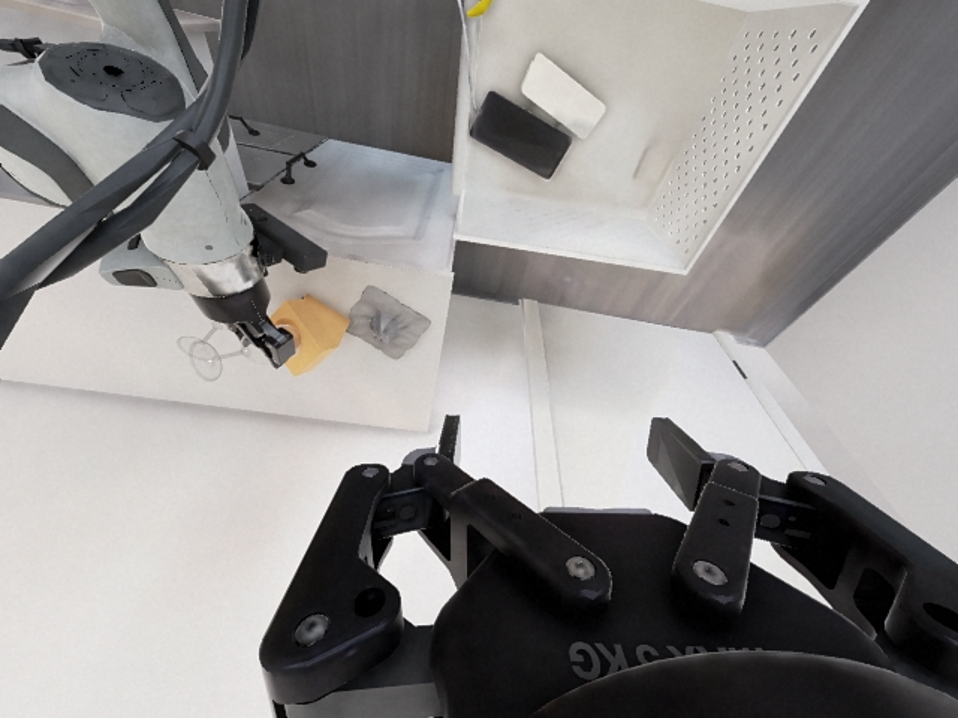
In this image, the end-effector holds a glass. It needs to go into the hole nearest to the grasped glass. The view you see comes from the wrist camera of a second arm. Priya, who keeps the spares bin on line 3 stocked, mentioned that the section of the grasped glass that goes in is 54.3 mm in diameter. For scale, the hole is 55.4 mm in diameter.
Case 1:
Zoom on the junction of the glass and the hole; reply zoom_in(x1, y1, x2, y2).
zoom_in(150, 250, 330, 430)
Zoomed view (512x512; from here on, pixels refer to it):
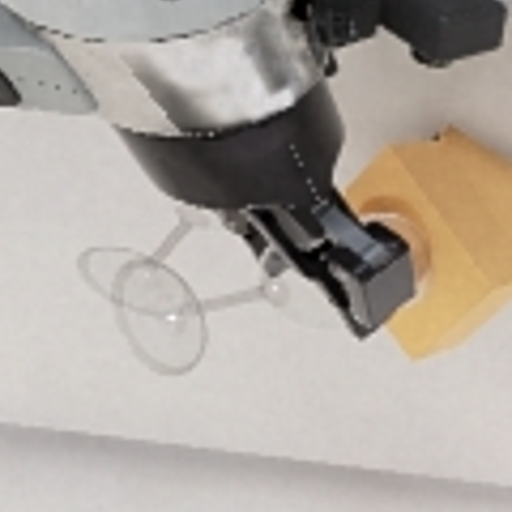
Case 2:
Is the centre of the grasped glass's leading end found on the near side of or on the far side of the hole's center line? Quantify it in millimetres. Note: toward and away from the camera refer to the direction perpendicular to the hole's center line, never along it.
Hard to tell from this view: probably between 19 mm to the near side and 5 mm to the near side. I'd look again from closer, or from another side.
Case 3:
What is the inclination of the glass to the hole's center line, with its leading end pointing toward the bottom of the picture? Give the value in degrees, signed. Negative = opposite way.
-1.0
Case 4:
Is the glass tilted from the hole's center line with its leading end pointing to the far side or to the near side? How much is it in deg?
near side, 1.4°
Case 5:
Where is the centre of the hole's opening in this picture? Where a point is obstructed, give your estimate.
(392, 242)
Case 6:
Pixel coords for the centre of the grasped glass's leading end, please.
(396, 260)
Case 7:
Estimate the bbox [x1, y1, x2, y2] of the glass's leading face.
[359, 214, 433, 304]
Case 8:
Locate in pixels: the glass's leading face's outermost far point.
(361, 267)
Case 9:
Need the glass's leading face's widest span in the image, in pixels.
95 px
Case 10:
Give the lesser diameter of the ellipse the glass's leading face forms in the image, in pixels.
70 px
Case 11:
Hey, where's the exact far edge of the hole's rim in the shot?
(356, 249)
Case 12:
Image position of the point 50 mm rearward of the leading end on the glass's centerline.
(317, 279)
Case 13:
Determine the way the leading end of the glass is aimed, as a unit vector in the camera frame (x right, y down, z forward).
[0.29, -0.24, 0.93]
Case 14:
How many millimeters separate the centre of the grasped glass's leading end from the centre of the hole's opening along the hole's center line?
Unclear at this size: roughly 0 to 43 mm. A closer look would settle it.
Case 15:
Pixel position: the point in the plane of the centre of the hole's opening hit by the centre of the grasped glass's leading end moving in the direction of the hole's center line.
(420, 254)
